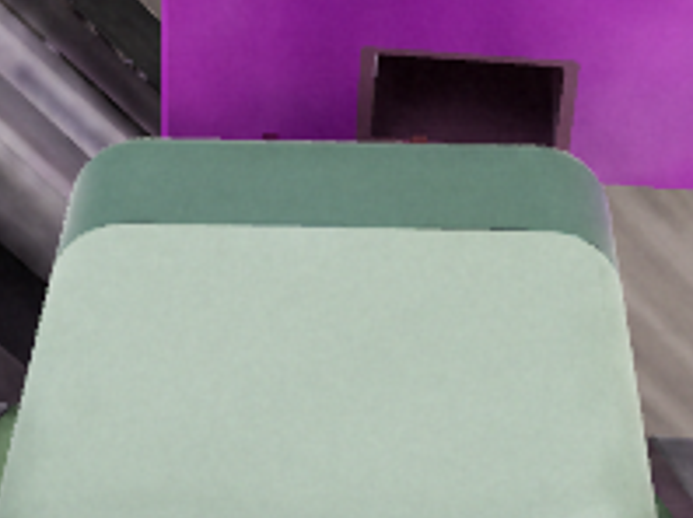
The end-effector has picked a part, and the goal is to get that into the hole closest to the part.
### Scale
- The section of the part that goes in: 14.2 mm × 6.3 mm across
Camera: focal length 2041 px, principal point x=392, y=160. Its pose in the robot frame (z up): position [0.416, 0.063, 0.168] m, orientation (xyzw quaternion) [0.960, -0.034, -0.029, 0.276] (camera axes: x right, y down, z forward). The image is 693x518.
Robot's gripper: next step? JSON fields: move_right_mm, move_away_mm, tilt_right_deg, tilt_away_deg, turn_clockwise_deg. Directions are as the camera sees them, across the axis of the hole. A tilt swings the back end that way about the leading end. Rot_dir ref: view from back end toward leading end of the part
{"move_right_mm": 10.2, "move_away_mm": -5.3, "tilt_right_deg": -2, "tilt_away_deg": -1, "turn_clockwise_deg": 2}
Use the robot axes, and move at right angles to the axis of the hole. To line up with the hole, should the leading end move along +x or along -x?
+x
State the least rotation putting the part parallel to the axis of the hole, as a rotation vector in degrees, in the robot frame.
[-1, -2, 0]
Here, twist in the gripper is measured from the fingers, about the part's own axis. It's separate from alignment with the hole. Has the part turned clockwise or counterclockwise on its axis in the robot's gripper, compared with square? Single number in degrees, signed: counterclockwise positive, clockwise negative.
0
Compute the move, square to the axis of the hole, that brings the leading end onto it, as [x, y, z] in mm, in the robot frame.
[10.8, 3.9, 0.0]
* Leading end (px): x=344, y=160
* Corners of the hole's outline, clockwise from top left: x=374, y=53, x=565, y=66, x=555, y=149, x=369, y=136
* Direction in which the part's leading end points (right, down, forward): [0.00, -0.54, 0.84]
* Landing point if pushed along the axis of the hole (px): x=346, y=147
